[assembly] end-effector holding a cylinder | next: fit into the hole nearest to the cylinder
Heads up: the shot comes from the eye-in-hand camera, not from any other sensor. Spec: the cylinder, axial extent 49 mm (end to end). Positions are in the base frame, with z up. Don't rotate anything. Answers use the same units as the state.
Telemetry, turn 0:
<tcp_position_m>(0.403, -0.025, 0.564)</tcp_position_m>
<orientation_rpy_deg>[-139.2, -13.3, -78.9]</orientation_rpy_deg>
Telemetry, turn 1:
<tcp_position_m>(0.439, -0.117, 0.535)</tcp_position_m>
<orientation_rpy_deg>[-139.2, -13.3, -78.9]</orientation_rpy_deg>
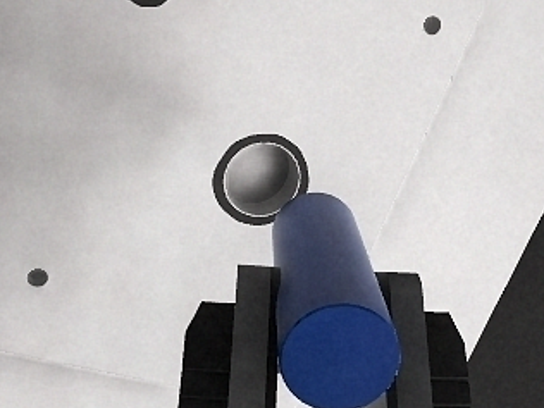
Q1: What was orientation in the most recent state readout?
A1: [-139.2, -13.3, -78.9]
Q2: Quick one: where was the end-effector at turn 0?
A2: (0.403, -0.025, 0.564)
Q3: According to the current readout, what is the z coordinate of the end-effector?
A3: 0.535 m
